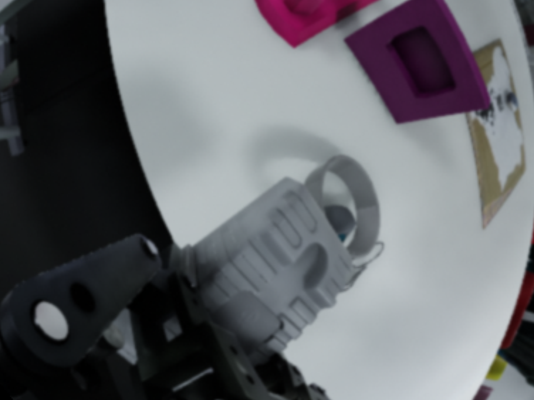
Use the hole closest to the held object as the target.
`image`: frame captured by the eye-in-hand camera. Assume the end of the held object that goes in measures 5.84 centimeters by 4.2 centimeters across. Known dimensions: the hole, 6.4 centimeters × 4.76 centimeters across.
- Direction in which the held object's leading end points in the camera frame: [0.77, -0.58, 0.26]
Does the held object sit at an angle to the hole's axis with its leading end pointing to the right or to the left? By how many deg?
Right, 8 degrees
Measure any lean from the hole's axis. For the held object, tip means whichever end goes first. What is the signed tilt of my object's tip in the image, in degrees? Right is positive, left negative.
8°
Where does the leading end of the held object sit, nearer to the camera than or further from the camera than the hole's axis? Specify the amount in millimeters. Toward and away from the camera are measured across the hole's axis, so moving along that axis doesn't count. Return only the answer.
Further, 8 mm
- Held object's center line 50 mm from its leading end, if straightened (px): (259, 287)
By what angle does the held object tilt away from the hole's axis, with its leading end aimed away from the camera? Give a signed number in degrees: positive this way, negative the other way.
-4
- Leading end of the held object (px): (322, 219)
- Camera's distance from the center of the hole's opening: 23.2 cm
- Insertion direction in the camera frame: [0.67, -0.65, 0.36]
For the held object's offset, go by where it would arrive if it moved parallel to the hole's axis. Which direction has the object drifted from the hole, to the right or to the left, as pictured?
It has drifted to the right.
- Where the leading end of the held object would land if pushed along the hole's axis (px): (431, 82)
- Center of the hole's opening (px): (421, 64)
